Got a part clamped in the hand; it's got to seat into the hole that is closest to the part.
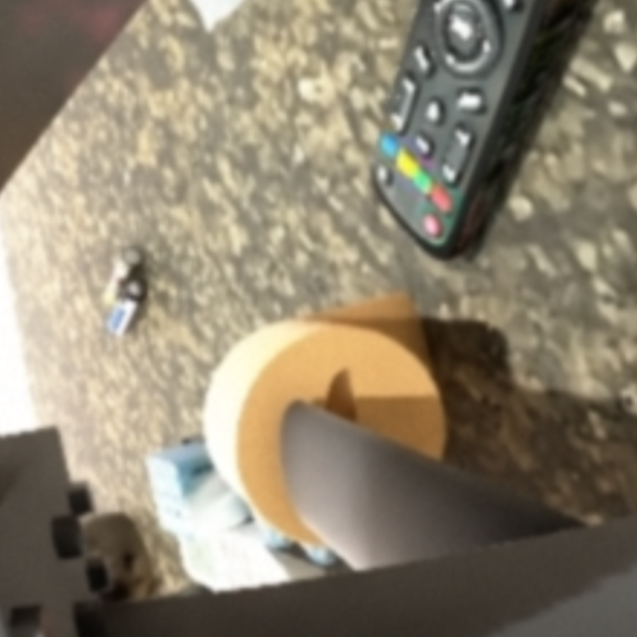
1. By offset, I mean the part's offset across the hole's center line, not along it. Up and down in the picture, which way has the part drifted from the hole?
Down

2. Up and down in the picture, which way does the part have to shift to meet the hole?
Up

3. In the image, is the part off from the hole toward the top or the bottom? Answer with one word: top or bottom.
bottom

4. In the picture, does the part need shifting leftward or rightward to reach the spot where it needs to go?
It needs shifting rightward.

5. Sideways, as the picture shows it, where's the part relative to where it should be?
Too far left
